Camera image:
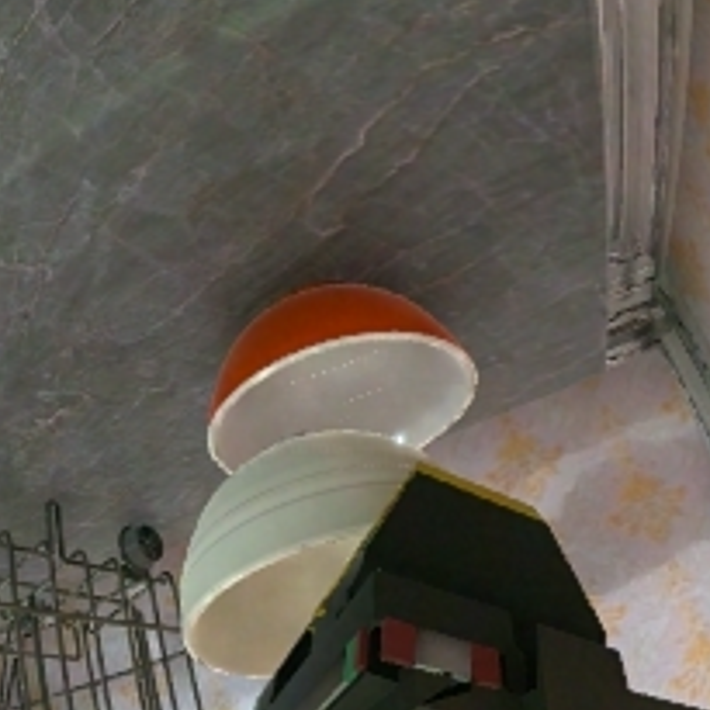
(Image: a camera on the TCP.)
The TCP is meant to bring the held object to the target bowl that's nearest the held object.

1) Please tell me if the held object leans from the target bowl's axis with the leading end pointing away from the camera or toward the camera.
Away

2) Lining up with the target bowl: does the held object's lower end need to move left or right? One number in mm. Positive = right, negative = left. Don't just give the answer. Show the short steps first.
Leading end at (310, 471), target bowl at (346, 422)
Gap along the axis ≈ 22.2 mm
Pushed straight in, it lands at (297, 422)
Its miss has a component of 47.3 px left
Scale that way ≈ 2.42 px/mm
Offset = 47.3 / 2.42 = 19.5 mm
Answer: 19.5
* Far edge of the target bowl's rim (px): (357, 473)
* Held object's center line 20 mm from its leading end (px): (321, 513)
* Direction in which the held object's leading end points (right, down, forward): [-0.29, -0.80, 0.53]
